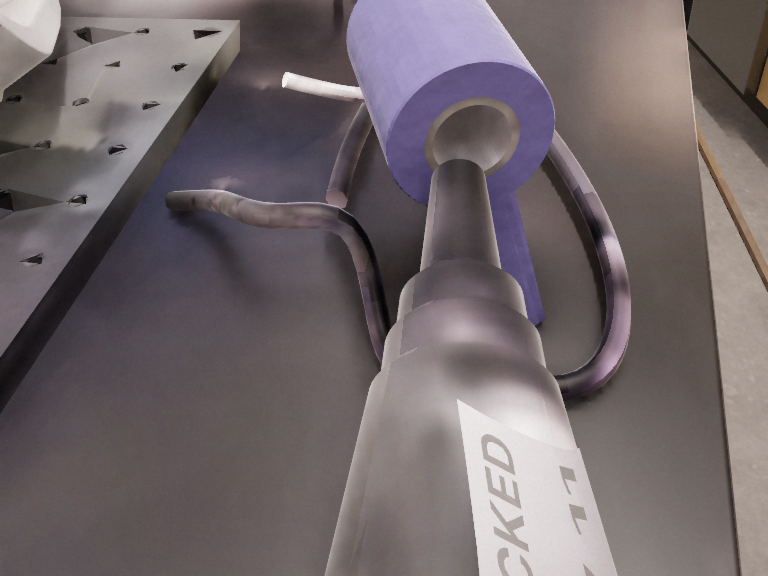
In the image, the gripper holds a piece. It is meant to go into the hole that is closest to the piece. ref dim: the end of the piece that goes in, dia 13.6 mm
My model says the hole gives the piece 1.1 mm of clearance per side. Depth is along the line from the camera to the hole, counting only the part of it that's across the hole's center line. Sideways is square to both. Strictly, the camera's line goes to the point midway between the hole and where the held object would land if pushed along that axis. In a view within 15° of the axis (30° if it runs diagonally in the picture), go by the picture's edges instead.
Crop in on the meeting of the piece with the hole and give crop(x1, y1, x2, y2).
crop(270, 0, 680, 410)
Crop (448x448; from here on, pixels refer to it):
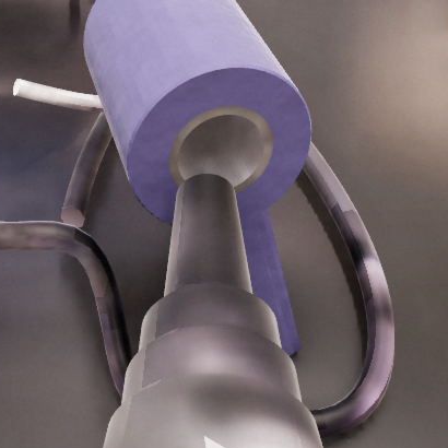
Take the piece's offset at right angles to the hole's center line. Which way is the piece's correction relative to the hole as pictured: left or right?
Right
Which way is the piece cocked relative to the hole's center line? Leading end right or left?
Right
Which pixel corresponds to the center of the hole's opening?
(221, 154)
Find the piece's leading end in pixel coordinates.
(205, 196)
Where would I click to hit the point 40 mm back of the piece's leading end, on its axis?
(210, 389)
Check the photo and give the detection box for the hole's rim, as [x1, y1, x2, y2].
[177, 114, 264, 191]
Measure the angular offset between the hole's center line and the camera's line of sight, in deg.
37 degrees
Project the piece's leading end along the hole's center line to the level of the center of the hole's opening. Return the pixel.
(192, 167)
